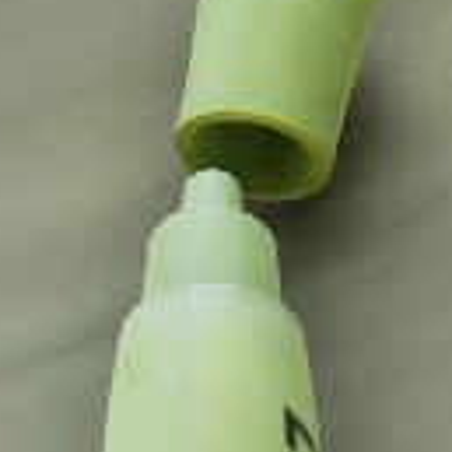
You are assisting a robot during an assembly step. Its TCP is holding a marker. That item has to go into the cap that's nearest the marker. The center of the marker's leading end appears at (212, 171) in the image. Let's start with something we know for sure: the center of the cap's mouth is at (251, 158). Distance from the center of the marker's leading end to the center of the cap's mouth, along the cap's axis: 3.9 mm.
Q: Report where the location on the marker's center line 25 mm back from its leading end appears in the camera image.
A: (211, 397)
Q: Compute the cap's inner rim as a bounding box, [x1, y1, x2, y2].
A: [187, 120, 316, 194]
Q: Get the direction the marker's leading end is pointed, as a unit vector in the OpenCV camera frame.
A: [0.05, -0.64, 0.76]
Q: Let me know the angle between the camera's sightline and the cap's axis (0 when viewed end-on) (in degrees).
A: 58°
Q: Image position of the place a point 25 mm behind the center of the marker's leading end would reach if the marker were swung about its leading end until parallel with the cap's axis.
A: (153, 415)
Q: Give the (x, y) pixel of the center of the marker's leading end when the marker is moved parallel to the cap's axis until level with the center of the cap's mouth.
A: (220, 138)
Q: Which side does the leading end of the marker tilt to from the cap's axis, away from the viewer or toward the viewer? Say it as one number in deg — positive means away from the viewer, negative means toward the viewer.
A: 11
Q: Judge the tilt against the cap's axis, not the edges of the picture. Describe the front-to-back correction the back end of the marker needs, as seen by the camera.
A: Leaning away from the camera
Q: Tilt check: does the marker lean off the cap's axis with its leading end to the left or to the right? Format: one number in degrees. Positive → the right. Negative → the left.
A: -10
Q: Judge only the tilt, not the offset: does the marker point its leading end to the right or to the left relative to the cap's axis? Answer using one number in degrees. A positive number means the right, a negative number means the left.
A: -10
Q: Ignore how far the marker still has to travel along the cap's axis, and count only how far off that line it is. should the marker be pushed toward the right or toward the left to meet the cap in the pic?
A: toward the right
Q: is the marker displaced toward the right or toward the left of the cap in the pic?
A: toward the left
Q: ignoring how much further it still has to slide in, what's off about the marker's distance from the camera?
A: it's too close
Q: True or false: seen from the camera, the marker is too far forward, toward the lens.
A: True
